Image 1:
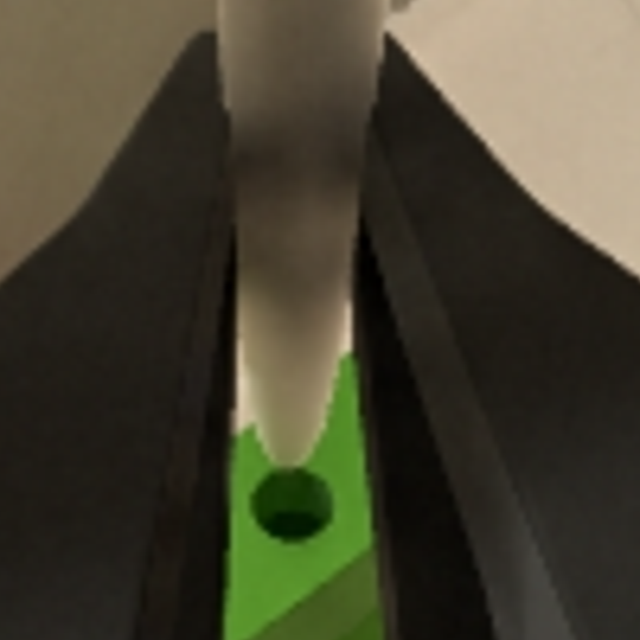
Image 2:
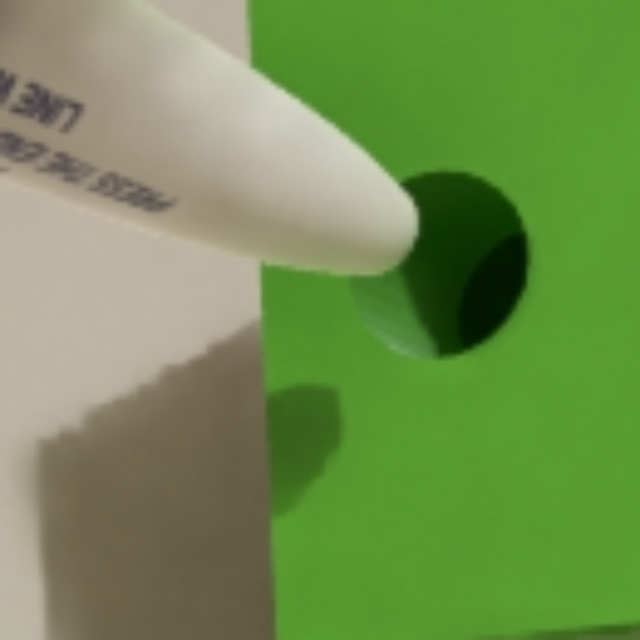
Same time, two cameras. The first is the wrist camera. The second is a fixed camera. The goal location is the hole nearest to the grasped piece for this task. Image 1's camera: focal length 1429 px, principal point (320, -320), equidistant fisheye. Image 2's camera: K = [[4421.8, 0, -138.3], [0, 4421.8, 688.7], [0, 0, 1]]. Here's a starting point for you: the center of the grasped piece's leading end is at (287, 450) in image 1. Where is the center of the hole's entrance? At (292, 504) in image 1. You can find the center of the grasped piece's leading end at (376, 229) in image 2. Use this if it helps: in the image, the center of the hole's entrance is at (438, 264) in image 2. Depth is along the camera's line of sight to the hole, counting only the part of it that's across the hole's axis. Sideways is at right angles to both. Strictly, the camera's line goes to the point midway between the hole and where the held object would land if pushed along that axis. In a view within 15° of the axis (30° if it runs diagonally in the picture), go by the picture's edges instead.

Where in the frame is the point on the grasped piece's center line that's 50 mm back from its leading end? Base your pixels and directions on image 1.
(293, 248)
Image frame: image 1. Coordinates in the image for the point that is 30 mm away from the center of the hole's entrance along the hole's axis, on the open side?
(290, 405)
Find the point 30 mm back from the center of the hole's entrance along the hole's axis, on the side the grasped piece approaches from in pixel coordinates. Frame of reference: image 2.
(203, 149)
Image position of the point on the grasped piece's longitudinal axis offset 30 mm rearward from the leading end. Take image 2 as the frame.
(86, 95)
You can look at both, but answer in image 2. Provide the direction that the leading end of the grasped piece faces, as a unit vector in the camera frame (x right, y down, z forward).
[0.51, 0.10, 0.86]
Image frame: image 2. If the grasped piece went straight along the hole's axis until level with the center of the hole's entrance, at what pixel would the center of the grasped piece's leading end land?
(470, 275)
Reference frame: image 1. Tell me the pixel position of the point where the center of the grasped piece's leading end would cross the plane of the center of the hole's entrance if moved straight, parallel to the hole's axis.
(288, 490)
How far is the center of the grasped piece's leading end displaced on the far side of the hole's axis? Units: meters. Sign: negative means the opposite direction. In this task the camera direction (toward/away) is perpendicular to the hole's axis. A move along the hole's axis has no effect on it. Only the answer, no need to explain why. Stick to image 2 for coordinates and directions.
-0.002
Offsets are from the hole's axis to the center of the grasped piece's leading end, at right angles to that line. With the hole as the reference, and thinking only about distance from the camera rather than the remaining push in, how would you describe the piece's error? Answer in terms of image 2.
Closer to the camera than the target
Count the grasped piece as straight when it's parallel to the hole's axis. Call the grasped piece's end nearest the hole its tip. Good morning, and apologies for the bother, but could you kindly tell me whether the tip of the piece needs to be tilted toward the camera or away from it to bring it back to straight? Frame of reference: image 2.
Away
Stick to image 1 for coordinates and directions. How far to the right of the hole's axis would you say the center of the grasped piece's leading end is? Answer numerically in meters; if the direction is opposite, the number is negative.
0.000
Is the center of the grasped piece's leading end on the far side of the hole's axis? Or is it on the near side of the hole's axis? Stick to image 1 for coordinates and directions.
far side
